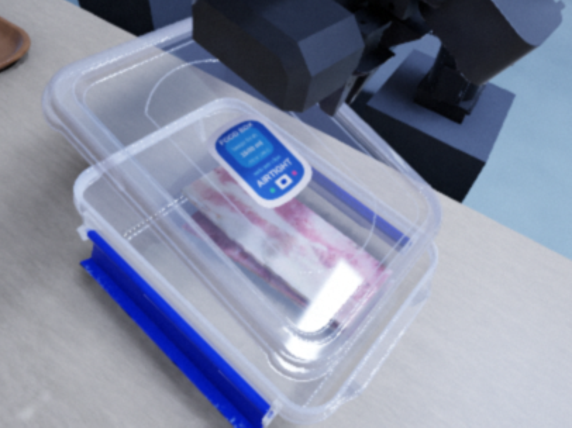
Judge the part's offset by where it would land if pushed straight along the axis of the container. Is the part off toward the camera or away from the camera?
away from the camera

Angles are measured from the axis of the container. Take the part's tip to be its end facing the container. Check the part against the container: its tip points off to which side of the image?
Left

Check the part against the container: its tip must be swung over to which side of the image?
Right

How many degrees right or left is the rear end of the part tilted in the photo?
11° right.

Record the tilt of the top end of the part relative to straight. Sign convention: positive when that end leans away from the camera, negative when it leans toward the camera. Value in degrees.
-11°
